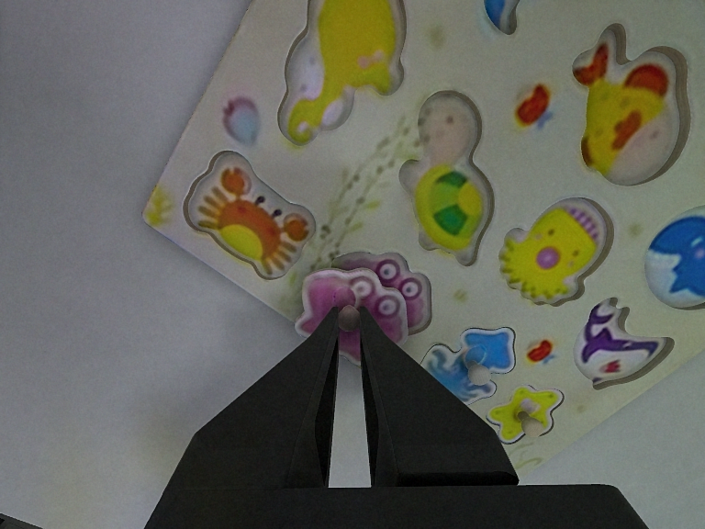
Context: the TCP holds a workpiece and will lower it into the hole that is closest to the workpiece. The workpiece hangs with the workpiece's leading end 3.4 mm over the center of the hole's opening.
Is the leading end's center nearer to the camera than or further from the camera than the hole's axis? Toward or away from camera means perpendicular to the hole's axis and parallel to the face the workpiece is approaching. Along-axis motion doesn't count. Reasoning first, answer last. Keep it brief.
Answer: Leading end at (352, 313), hole at (379, 299)
Gap along the axis ≈ 3.4 mm
Pushed straight in, it lands at (352, 310)
Its miss has a component of 6.9 px further from the camera
Scale that way ≈ 1.61 px/mm
Offset = 6.9 / 1.61 = 4.3 mm
So: Further
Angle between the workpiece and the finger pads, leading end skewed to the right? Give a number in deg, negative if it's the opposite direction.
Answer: -1
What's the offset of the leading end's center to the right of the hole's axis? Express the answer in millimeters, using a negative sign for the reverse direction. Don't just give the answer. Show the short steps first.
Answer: Leading end at (352, 313), hole at (379, 299)
Gap along the axis ≈ 3.4 mm
Pushed straight in, it lands at (352, 310)
Its miss has a component of 28.5 px to the left
Scale that way ≈ 1.79 px/mm
Offset = 28.5 / 1.79 = 15.9 mm
So: -15.9
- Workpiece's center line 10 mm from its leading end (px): (353, 323)
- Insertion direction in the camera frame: [-0.02, -0.29, 0.96]
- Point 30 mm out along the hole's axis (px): (389, 330)
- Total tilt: 0°
